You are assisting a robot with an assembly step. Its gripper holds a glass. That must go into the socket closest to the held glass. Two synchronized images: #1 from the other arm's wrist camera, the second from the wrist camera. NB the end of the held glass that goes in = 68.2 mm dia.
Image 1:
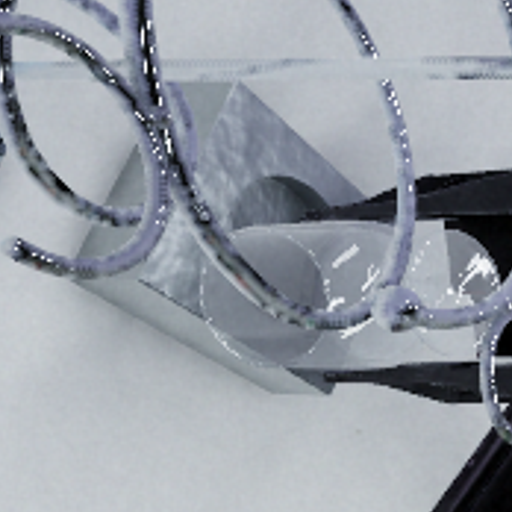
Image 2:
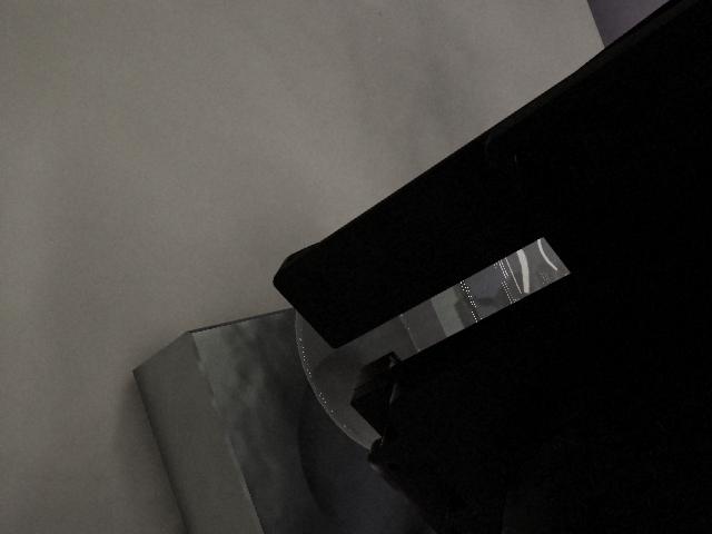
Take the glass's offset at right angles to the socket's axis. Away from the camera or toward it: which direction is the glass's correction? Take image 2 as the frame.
Toward the camera.
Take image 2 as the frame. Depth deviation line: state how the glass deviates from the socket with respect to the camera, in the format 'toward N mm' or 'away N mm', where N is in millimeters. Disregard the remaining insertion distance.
away 3.6 mm
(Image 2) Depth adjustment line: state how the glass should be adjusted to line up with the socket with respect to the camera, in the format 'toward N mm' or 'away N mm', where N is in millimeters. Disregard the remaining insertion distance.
toward 3.6 mm
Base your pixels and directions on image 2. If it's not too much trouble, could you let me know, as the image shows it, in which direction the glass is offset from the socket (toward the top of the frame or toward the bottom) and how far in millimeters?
Toward the top of the frame, 29.8 mm
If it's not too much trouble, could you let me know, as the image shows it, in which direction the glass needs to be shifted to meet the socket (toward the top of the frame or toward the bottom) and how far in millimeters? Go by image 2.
Toward the bottom of the frame, 29.8 mm
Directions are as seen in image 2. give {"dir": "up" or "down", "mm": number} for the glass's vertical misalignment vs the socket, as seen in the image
{"dir": "up", "mm": 29.8}
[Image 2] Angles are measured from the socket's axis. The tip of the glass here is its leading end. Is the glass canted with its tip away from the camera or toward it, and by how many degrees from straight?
Tip toward the camera, 7.4°
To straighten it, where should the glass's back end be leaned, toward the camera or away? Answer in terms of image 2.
It should be leaned toward the camera.
